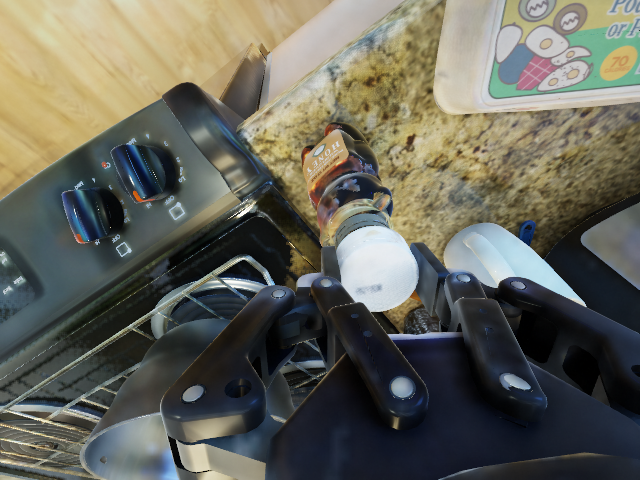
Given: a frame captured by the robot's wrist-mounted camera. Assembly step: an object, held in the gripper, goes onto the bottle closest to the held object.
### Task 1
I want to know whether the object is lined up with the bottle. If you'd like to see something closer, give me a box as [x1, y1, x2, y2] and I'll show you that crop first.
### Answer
[310, 180, 450, 320]
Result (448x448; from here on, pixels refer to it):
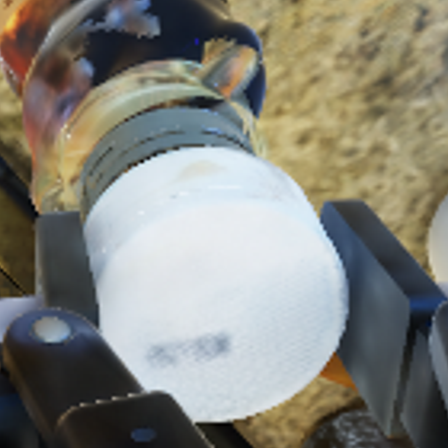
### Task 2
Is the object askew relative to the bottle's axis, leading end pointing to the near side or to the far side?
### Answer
Far side
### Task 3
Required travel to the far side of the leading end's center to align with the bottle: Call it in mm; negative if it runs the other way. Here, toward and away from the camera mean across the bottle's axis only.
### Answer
3
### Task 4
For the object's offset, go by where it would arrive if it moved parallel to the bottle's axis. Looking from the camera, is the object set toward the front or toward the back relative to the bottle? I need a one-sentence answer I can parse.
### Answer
It is set toward the front.
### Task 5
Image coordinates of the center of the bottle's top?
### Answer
(179, 218)
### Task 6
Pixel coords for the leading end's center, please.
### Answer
(197, 258)
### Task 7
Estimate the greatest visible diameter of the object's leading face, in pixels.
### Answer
245 px
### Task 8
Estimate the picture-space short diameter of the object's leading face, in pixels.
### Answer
210 px
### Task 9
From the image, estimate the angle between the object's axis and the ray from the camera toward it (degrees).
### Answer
30°
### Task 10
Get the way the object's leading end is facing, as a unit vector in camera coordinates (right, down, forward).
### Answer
[-0.03, -0.42, 0.91]
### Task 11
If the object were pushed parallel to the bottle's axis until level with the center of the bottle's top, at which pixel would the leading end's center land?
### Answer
(178, 205)
